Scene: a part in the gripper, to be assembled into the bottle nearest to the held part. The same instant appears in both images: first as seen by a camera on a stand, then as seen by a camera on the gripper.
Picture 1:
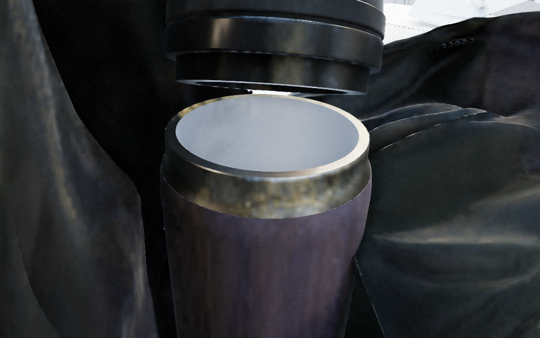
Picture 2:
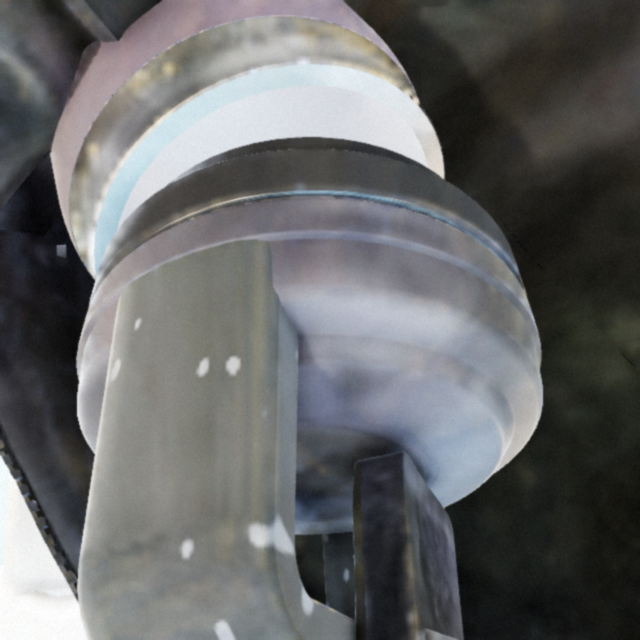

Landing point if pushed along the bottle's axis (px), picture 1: (269, 126)
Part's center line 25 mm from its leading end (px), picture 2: (311, 396)

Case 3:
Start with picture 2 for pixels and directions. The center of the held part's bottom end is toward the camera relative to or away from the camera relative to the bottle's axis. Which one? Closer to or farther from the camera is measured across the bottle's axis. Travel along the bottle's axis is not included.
Toward
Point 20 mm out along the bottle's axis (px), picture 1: (269, 76)
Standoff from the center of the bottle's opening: 15 mm
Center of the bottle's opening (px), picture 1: (267, 127)
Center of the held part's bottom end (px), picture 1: (271, 88)

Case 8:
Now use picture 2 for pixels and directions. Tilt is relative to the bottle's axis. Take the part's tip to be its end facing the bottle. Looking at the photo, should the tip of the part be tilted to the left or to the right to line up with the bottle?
To the left.

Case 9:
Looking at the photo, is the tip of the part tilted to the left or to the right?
To the right.
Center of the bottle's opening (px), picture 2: (283, 242)
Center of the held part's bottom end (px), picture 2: (308, 288)
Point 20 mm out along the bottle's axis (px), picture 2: (318, 306)
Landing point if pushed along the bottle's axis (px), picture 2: (282, 240)

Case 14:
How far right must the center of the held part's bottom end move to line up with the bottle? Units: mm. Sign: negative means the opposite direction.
0
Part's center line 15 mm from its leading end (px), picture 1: (274, 46)

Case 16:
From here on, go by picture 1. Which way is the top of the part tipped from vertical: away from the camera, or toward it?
away

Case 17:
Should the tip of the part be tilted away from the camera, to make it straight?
Yes
